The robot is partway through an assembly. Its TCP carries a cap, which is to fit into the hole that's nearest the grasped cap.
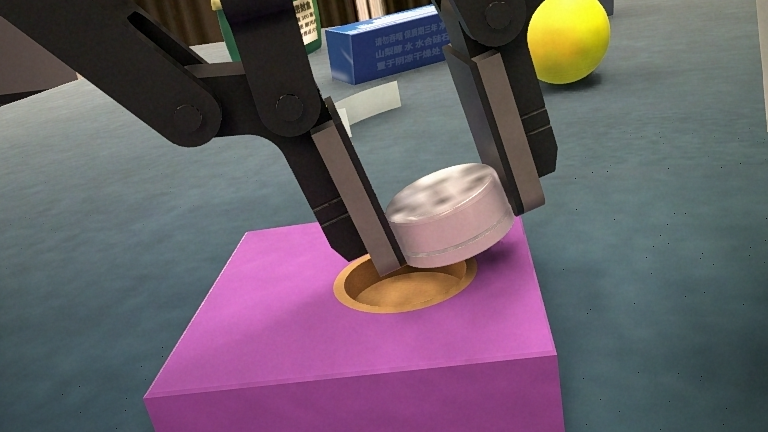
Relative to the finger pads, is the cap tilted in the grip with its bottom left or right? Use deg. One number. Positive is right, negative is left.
0.0

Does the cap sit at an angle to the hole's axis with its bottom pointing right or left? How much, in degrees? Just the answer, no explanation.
12.3° right

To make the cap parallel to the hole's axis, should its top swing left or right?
Right

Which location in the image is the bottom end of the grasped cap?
(457, 235)

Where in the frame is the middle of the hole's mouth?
(404, 274)

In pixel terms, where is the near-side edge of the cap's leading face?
(463, 260)

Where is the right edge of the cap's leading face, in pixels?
(514, 213)

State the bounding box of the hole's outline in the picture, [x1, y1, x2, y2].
[344, 246, 466, 306]

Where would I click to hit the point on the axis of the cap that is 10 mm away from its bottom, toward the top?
(441, 197)

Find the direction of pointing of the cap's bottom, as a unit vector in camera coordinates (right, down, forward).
[0.38, 0.86, 0.34]

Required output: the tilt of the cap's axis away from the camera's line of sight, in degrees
66.1

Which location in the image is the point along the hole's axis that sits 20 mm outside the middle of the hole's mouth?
(389, 196)

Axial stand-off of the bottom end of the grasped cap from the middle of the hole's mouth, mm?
8 mm

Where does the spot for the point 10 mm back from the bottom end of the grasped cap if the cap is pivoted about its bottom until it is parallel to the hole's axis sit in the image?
(451, 195)

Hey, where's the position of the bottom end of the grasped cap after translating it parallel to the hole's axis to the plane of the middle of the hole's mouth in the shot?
(461, 264)
